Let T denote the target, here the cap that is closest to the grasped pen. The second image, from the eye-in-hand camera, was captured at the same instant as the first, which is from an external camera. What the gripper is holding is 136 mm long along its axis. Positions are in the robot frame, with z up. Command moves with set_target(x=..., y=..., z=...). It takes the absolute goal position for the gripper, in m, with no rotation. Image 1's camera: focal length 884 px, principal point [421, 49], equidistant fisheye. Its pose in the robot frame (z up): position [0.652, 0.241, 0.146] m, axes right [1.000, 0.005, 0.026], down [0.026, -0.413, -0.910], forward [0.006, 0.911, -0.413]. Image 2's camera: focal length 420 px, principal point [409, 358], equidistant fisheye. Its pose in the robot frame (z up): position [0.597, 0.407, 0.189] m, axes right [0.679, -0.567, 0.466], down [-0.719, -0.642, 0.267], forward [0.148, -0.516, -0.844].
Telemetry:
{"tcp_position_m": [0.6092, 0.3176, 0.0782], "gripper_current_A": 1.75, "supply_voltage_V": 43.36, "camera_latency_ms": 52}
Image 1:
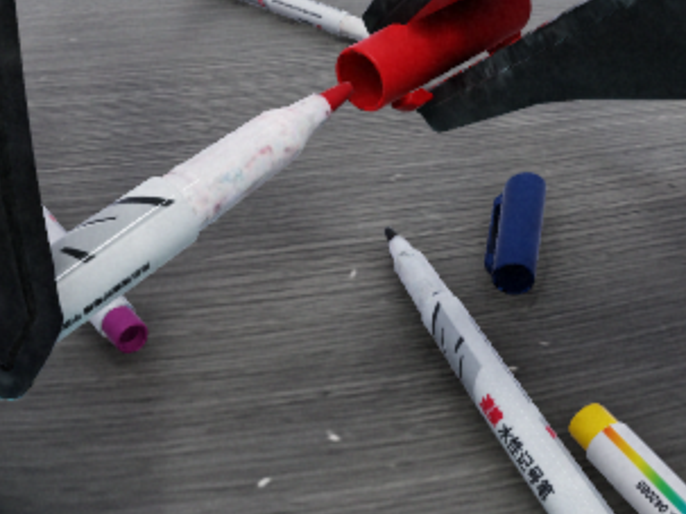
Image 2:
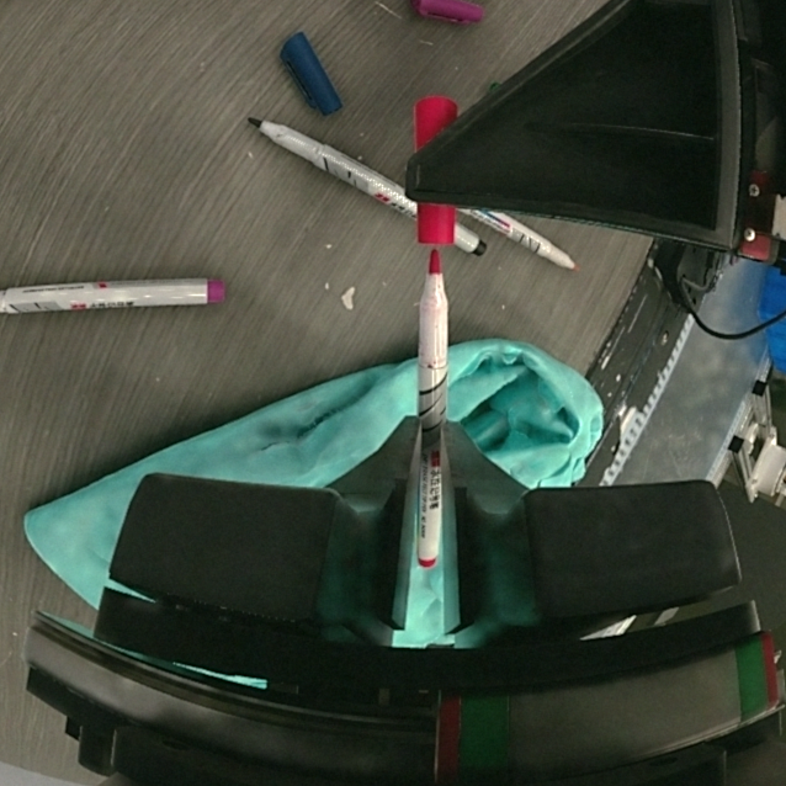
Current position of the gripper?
[0.6092, 0.3176, 0.0782]

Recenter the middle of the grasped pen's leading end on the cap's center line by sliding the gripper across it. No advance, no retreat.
set_target(x=0.6093, y=0.3175, z=0.0785)
